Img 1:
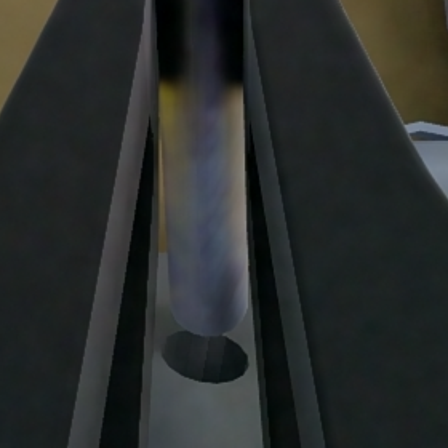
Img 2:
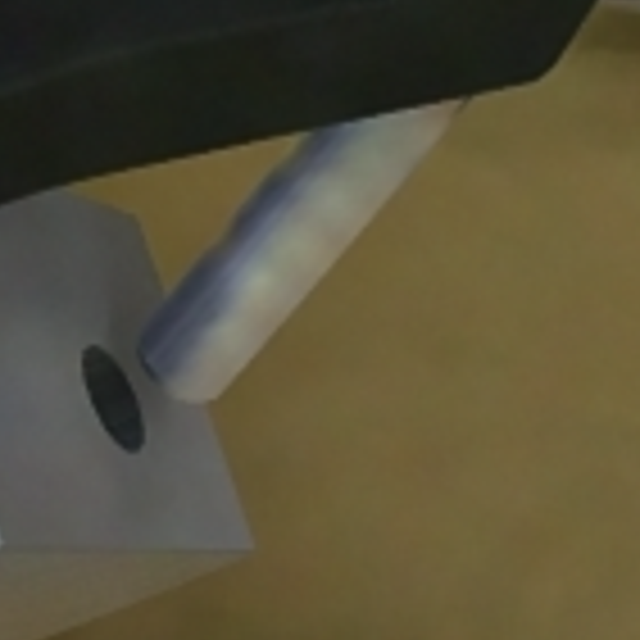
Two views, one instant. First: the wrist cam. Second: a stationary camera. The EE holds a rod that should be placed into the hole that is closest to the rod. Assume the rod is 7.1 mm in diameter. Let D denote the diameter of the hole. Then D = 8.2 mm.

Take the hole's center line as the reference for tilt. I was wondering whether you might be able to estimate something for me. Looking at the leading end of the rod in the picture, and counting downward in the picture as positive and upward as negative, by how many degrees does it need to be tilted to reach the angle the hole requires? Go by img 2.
-21°

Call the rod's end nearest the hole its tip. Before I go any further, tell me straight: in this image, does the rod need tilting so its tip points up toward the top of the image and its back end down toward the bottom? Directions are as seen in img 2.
Yes

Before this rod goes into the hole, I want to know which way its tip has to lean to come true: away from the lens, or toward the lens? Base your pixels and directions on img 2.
Toward the lens

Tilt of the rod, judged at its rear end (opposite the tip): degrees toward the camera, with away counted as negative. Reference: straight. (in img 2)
12°

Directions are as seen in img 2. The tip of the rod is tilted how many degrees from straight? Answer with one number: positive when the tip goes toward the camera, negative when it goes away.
-12°
